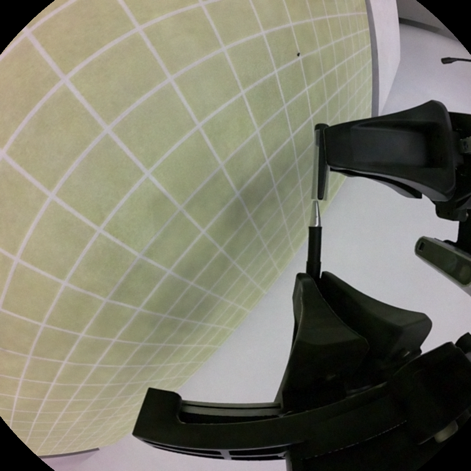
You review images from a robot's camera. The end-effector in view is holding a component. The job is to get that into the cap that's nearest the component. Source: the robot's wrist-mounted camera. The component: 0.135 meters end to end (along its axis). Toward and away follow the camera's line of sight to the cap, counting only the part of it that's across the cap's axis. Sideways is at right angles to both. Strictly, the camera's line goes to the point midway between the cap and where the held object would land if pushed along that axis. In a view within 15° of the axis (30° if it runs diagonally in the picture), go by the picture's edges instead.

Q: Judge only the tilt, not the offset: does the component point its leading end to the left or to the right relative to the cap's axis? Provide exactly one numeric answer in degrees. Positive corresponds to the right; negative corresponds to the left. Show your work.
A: Leading end at (315, 200)
30 mm back along its center line: (314, 250)
If it were straight, that would be at (309, 249)
The difference has a component of 5.1 px to the right
At about 1.6 px/mm, that's 5.1 / 1.6 = 3.2 mm
Its back end leans asin(3.2 / 30) = 6° that way, so its leading end points to the left
Answer: -6
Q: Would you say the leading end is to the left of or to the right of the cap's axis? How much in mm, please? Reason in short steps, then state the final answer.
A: Leading end at (315, 200), cap at (318, 199)
Gap along the axis ≈ 0.7 mm
Pushed straight in, it lands at (315, 199)
Its miss has a component of 3.5 px to the left
Scale that way ≈ 1.69 px/mm
Offset = 3.5 / 1.69 = 2.1 mm
Answer: Left, 2.1 mm
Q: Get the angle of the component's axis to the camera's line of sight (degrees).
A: 85°
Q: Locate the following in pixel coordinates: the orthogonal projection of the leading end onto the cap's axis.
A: (318, 201)
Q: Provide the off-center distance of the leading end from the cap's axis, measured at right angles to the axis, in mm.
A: 7.1 mm
